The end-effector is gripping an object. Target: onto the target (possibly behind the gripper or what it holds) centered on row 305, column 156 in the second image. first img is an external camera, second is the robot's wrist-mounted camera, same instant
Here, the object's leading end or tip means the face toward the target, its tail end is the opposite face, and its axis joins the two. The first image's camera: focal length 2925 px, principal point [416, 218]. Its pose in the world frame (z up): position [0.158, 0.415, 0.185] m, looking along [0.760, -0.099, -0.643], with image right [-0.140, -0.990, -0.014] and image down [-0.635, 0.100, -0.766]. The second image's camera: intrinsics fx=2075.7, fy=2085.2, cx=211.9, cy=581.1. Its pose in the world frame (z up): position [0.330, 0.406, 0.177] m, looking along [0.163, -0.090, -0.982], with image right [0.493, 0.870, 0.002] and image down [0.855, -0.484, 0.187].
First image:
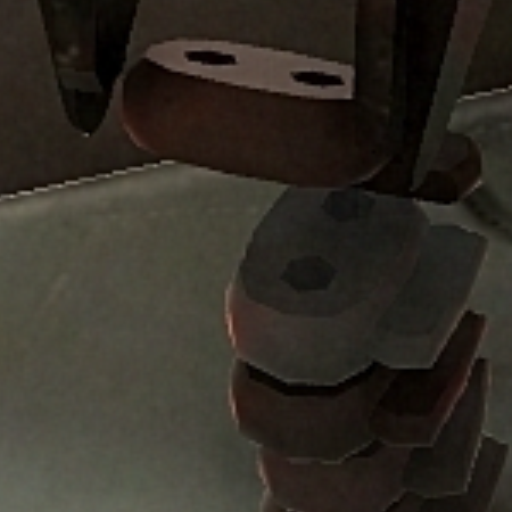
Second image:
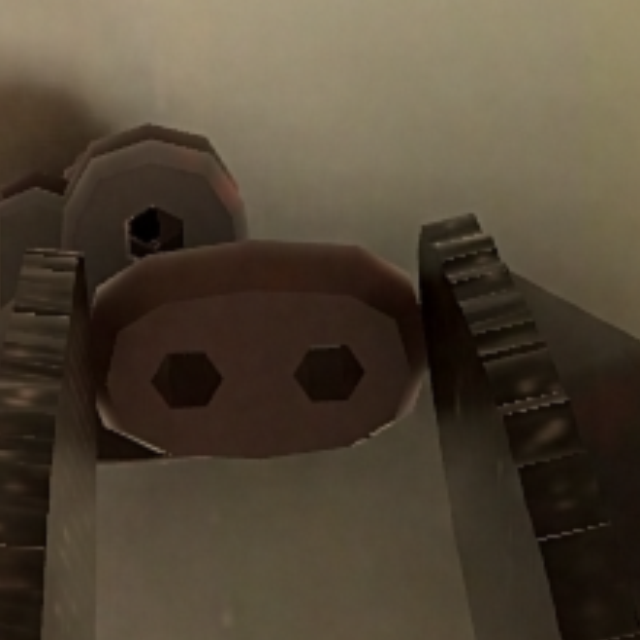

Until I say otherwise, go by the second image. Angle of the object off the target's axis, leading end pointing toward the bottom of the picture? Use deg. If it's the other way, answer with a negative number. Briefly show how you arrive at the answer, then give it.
Leading end at [253, 324]
10 mm back along its center line: [259, 398]
If it were straight, that would be at [257, 335]
The difference has a component of 64.3 px toward the bottom of the picture
At about 16.3 px/mm, that's 64.3 / 16.3 = 3.9 mm
Its tail end leans asin(3.9 / 10) = 23° that way, so its leading end points toward the top of the picture
Answer: -23
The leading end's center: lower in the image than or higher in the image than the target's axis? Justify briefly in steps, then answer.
Leading end at [253, 324], target at [156, 305]
Gap along the axis ≈ 6.0 mm
Pushed straight on, it lands at [251, 318]
Its miss has a component of 13.8 px toward the bottom of the picture
Scale that way ≈ 14.68 px/mm
Offset = 13.8 / 14.68 = 0.9 mm
Answer: Lower
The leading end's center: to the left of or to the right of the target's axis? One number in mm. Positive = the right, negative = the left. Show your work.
Leading end at [253, 324], target at [156, 305]
Gap along the axis ≈ 6.0 mm
Pushed straight on, it lands at [251, 318]
Its miss has a component of 94.9 px to the right
Scale that way ≈ 14.52 px/mm
Offset = 94.9 / 14.52 = 6.5 mm
Answer: 6.5
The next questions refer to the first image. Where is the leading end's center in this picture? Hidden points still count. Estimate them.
[255, 155]
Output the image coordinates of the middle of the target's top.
[328, 238]
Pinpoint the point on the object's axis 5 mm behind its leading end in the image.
[261, 95]
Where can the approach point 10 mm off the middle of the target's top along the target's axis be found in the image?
[324, 140]
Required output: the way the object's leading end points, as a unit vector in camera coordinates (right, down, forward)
[-0.11, 0.95, 0.31]
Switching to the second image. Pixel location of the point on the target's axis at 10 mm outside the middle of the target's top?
[153, 314]
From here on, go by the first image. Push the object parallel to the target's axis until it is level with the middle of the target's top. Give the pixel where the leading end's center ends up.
[258, 213]
